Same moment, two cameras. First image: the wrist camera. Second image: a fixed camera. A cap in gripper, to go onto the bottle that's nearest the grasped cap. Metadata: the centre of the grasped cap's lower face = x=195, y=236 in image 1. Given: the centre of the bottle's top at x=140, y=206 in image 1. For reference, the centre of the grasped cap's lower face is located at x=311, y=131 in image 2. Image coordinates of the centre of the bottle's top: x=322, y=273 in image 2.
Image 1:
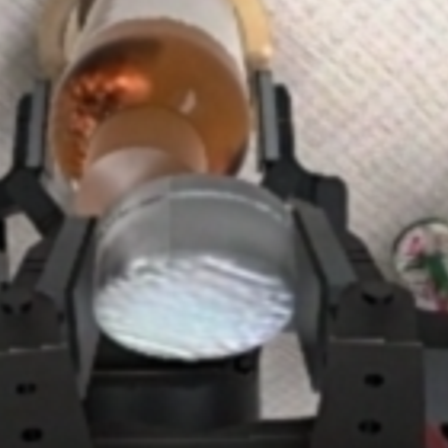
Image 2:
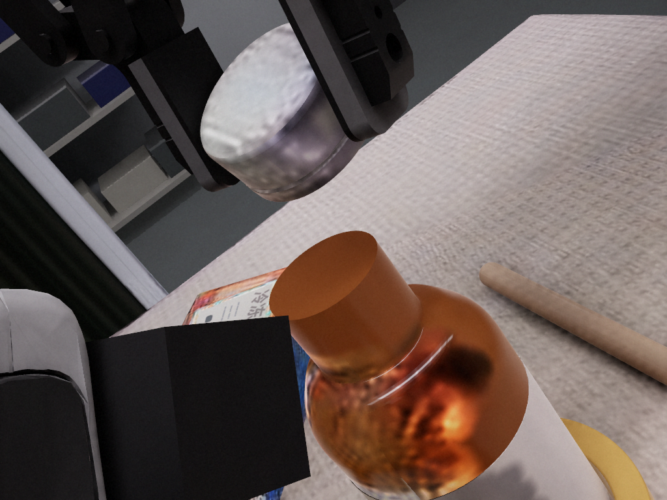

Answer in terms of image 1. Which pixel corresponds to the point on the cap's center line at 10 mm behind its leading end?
x=196, y=276

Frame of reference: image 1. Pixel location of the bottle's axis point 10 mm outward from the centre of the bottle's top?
x=139, y=227

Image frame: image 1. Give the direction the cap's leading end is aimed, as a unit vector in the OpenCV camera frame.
[0.01, -0.64, 0.77]

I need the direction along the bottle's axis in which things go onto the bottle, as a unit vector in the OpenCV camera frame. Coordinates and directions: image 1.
[0.01, -0.35, 0.94]

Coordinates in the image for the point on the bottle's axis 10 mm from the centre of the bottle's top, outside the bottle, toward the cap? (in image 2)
x=302, y=246

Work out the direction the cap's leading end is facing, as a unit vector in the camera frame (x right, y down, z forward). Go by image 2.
[0.60, 0.46, 0.65]

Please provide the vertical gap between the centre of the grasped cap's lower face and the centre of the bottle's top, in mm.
34.0

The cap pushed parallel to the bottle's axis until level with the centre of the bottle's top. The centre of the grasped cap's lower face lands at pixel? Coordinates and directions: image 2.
x=377, y=232

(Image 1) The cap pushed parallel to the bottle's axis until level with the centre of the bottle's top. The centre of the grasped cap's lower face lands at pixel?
x=191, y=160

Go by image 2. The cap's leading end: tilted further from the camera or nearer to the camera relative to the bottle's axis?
Further

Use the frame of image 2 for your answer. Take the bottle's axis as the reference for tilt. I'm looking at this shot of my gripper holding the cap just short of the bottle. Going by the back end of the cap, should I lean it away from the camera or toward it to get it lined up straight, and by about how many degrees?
Away from the camera, 15°

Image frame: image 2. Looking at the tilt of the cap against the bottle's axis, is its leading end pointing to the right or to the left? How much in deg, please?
13° right

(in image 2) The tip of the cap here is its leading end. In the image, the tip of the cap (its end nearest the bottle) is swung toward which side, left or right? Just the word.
right

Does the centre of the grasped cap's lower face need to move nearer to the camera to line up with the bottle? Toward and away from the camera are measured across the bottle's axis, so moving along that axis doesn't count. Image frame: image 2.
Yes
